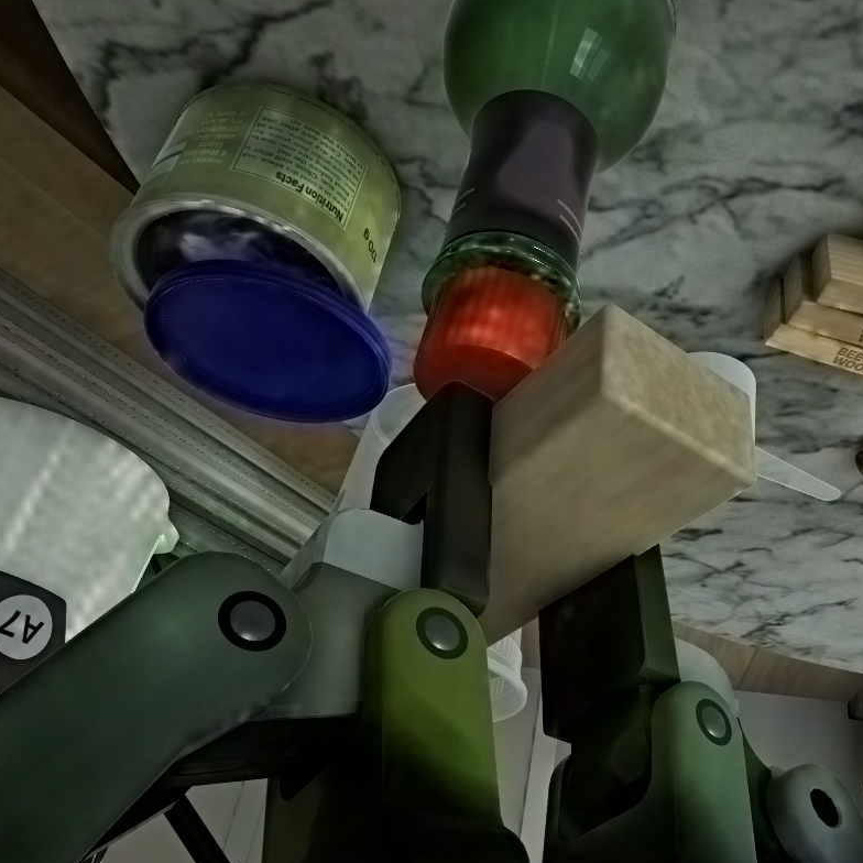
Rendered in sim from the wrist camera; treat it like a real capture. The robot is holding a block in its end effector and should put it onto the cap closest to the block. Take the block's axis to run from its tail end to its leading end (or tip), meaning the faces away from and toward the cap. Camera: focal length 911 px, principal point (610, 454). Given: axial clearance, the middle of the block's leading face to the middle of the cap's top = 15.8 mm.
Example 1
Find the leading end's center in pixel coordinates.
(515, 480)
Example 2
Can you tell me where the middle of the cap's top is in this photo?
(482, 390)
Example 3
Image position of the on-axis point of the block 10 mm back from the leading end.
(508, 535)
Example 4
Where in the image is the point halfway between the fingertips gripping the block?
(519, 467)
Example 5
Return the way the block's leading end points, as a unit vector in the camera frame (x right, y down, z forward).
[0.03, -0.78, 0.63]
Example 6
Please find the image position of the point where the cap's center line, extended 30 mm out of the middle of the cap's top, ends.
(446, 557)
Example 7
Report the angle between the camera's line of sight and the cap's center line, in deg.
54.3
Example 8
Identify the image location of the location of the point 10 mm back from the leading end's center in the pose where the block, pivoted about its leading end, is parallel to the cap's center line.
(505, 538)
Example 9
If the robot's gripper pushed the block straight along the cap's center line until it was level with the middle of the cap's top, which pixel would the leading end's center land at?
(530, 397)
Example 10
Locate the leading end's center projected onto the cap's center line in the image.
(464, 473)
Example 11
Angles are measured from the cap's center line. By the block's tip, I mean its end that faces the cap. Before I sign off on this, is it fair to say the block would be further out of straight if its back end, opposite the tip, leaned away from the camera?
No
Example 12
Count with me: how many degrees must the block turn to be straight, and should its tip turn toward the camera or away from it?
6.4 degrees, toward the camera.
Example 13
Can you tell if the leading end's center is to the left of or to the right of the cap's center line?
Right
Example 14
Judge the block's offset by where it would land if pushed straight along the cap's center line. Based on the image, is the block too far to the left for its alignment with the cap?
No
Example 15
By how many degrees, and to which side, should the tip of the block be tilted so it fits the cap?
2.2° to the right
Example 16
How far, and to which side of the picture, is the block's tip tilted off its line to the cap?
2.2° to the left
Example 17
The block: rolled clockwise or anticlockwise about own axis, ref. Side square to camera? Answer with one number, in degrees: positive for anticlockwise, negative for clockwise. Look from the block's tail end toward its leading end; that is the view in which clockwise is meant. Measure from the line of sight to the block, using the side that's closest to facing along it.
-30.6
